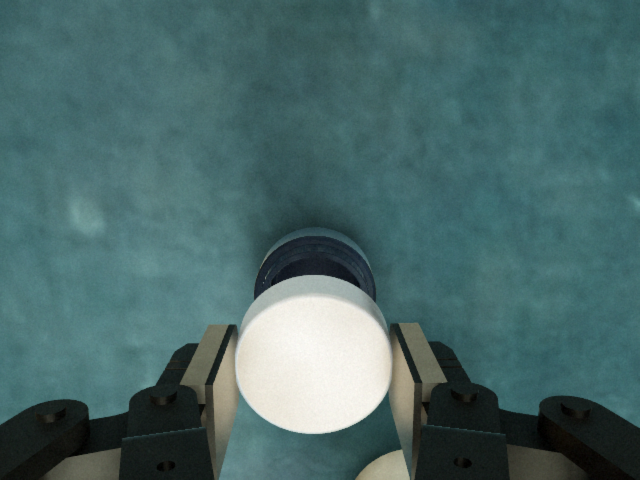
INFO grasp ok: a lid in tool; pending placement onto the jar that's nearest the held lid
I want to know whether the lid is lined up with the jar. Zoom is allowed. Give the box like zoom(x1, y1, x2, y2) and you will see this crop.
zoom(190, 200, 470, 480)
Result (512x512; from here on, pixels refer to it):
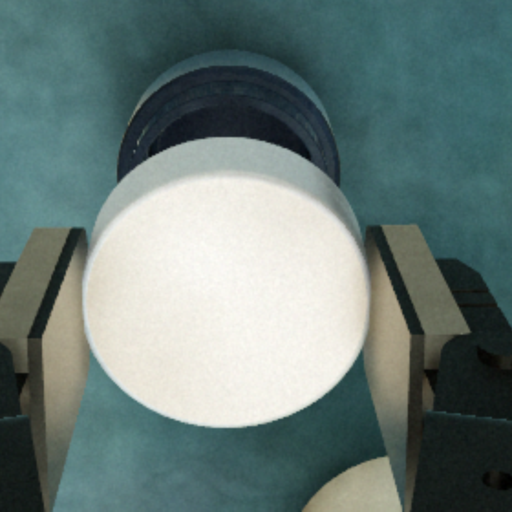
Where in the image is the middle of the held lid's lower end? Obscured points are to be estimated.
x=226, y=262
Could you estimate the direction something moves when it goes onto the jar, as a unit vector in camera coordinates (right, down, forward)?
[0.01, -0.19, 0.98]
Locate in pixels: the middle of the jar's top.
x=227, y=194
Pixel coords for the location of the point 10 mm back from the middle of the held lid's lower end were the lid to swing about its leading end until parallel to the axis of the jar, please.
x=225, y=288
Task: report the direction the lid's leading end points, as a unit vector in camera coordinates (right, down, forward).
[-0.01, -0.33, 0.94]
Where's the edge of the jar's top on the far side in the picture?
x=223, y=291
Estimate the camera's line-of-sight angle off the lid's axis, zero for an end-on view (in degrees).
29.1 degrees
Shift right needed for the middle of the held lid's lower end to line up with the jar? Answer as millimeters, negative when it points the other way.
0
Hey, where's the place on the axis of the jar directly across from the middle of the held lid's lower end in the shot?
x=224, y=261
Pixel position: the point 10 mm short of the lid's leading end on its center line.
x=226, y=298
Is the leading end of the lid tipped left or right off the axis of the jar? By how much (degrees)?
left, 1.3 degrees
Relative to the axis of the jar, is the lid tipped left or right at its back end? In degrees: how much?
right, 1.3 degrees
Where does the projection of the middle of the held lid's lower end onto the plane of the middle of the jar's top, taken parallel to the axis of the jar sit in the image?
x=229, y=195
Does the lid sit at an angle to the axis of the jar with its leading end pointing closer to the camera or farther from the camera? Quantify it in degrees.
closer, 8.6 degrees
